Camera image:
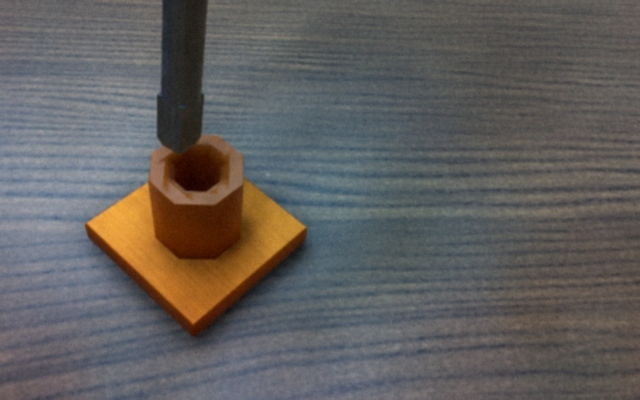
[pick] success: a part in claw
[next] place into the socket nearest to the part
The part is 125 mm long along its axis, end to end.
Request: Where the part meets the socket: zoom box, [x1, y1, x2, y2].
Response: [0, 20, 270, 290]
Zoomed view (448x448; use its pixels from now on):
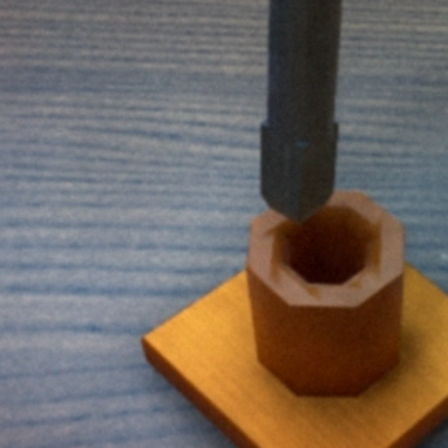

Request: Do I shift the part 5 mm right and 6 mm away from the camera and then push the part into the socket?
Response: No. Tilt the part's upper end 4° left and 6° toward the camera, pivoting on its bottom. Then make that move, and slide it straight in.
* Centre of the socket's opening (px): [327, 245]
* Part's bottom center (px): [296, 207]
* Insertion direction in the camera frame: [-0.13, 0.61, 0.78]
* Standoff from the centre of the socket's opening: 16 mm
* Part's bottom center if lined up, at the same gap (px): [325, 180]
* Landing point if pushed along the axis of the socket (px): [300, 271]
